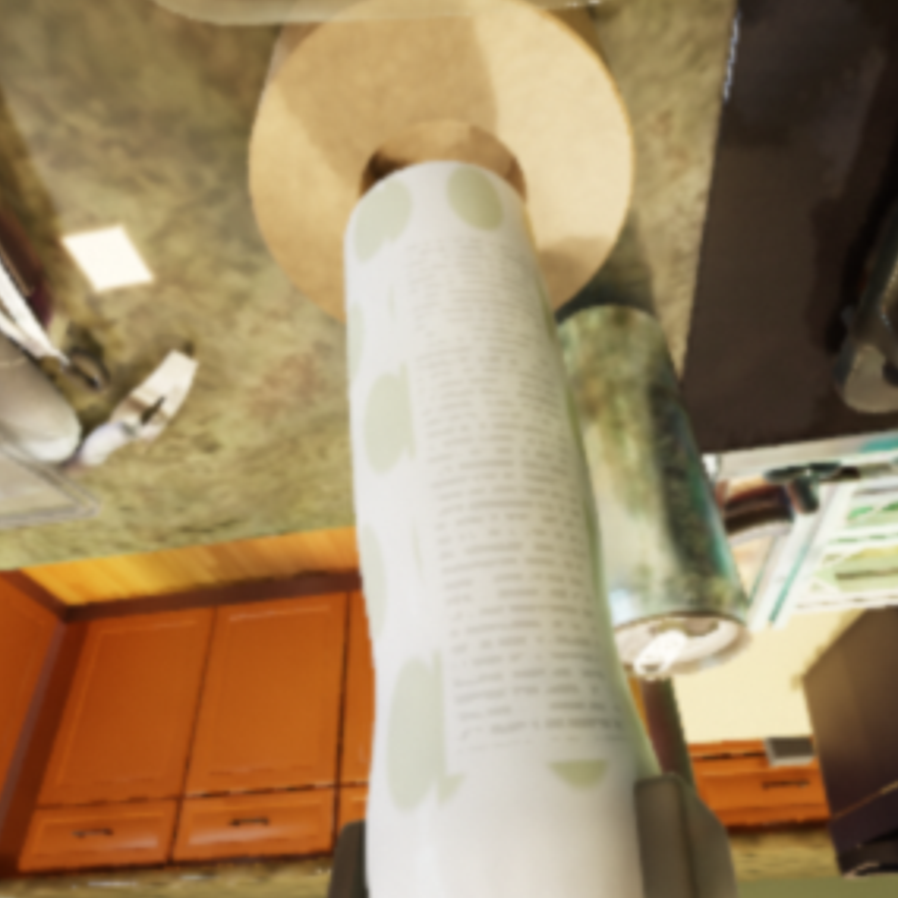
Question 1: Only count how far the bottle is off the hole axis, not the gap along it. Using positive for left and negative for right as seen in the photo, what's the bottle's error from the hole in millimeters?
+1.8 mm
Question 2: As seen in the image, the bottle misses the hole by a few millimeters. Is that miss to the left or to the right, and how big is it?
To the left, 1.8 mm
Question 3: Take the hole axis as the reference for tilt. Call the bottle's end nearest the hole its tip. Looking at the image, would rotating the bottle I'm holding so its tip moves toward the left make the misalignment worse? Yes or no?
Yes
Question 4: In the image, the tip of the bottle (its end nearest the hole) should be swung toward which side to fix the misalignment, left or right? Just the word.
right
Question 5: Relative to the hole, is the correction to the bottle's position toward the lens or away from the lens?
Away from the lens
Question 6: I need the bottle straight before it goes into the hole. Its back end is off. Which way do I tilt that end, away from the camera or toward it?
Toward the camera.
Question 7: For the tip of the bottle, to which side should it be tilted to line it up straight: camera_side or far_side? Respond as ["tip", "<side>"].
["tip", "far_side"]
